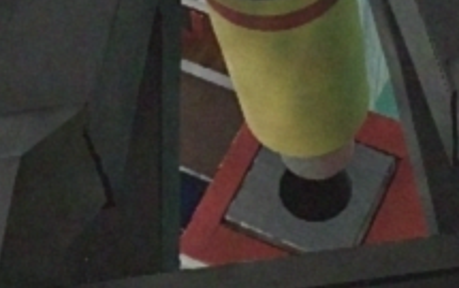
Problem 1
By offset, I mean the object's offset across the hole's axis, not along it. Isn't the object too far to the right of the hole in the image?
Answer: Yes
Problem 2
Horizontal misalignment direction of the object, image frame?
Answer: right
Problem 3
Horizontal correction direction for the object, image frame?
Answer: left
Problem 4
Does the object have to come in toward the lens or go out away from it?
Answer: in
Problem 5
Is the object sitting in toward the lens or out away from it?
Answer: out
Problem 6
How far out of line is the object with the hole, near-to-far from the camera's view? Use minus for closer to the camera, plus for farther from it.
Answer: +1 mm
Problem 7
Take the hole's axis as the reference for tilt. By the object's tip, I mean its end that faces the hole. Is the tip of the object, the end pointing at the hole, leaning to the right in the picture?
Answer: Yes
